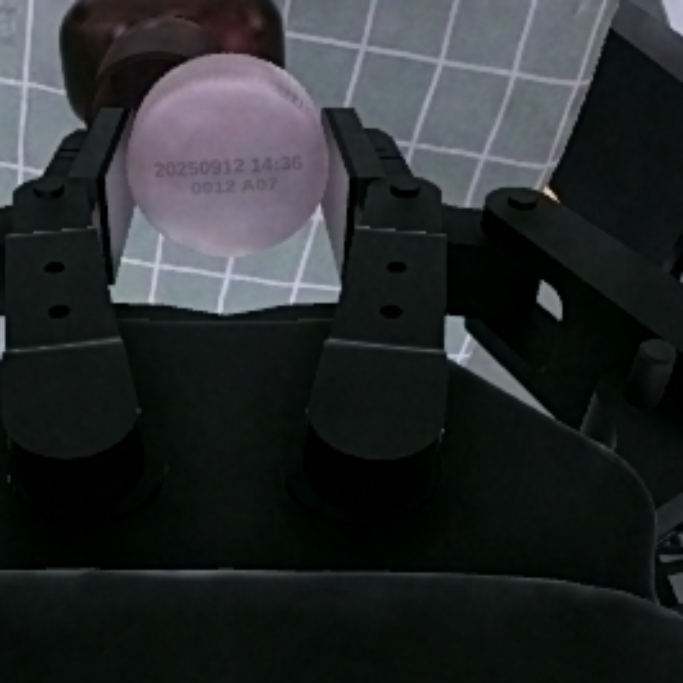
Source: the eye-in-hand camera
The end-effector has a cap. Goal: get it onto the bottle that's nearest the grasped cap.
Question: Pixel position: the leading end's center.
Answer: (227, 143)
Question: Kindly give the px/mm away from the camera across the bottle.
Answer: 3.9
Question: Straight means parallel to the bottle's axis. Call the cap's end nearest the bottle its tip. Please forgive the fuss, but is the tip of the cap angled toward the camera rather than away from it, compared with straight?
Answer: No
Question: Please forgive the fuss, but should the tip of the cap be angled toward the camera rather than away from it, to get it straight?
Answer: Yes
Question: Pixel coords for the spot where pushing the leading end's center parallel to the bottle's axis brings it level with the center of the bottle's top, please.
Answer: (227, 128)
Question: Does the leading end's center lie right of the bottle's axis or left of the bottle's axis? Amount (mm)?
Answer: right, 15.8 mm
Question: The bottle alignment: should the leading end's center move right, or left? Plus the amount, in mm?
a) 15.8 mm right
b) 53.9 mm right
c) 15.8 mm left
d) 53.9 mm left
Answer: c
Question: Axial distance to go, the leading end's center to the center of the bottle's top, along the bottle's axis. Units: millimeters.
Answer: 7.4 mm
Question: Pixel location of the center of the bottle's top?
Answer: (158, 121)
